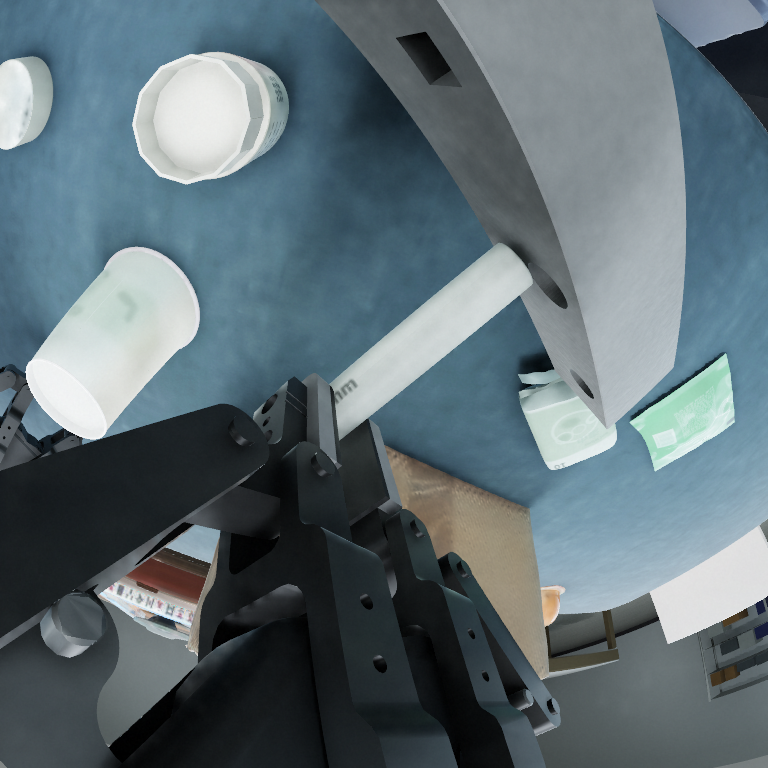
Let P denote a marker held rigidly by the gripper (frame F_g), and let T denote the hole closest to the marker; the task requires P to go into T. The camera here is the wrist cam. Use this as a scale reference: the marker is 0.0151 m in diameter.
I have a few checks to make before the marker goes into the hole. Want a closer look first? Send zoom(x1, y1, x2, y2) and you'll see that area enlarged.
zoom(310, 140, 610, 440)
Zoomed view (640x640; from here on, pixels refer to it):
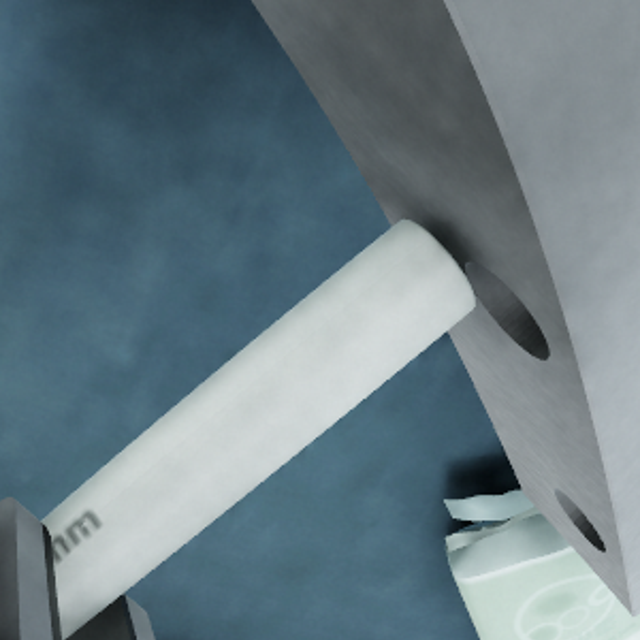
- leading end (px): [439, 262]
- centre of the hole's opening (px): [506, 311]
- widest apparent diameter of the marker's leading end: 114 px
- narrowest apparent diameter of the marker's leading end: 27 px
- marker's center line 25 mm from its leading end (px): [297, 378]
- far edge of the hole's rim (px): [493, 319]
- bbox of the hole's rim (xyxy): [465, 261, 549, 360]
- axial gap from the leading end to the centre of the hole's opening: 2.9 mm
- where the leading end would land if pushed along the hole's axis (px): [455, 249]

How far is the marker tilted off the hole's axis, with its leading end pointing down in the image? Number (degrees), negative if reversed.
1
